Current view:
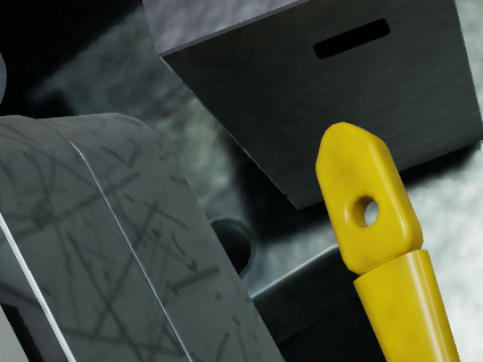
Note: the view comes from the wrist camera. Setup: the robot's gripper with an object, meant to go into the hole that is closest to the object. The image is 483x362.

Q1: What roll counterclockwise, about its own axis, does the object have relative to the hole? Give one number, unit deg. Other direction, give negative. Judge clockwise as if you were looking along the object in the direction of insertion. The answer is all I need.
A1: 19
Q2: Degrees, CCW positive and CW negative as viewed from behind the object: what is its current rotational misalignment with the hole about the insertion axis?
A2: 19°
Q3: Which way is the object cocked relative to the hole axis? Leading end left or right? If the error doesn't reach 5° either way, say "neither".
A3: neither
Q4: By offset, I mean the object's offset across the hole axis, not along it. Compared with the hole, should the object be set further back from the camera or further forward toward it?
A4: Further forward
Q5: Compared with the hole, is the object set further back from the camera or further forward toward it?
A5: Further back
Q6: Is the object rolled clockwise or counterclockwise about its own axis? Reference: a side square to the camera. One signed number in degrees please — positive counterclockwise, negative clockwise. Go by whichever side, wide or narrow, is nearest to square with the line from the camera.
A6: 24
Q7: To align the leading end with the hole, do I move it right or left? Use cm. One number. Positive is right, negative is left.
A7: 0.73
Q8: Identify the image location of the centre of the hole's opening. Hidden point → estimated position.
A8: (351, 39)
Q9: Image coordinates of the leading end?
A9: (339, 126)
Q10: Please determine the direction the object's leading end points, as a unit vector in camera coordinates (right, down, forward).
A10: [-0.34, -0.84, 0.42]
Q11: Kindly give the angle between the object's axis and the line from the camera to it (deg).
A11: 68°
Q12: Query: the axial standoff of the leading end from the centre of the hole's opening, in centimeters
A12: 1.50 cm
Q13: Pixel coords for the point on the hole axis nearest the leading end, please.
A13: (377, 109)
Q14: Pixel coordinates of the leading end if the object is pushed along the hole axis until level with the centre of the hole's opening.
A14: (315, 55)
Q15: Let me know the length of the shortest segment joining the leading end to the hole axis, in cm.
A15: 0.75 cm
